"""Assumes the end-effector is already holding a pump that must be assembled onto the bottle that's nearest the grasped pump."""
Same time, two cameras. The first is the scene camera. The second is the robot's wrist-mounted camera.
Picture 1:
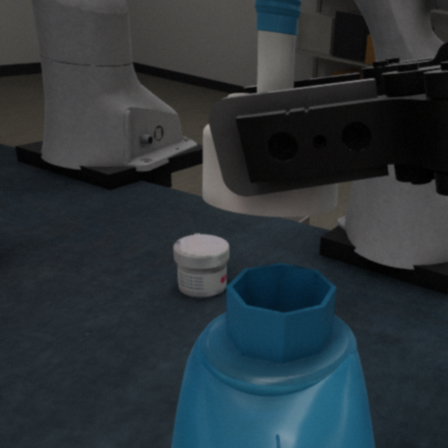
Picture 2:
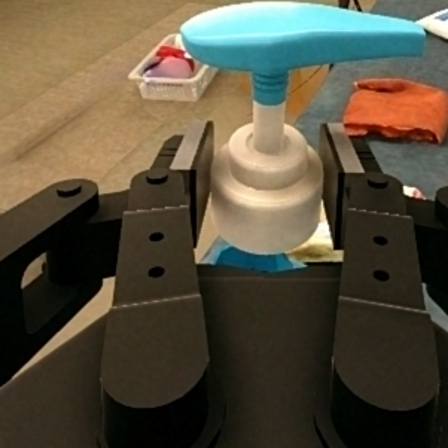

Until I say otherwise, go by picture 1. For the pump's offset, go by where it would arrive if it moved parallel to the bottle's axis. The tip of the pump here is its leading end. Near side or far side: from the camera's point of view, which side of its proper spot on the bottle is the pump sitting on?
Far side
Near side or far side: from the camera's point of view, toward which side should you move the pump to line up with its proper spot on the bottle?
Near side
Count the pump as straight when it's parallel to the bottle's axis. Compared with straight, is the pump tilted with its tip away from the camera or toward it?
It's tilted with its tip toward the camera.
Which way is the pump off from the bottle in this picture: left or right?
left
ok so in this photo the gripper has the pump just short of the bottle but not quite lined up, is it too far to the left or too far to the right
too far to the left
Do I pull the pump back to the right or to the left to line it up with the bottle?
right
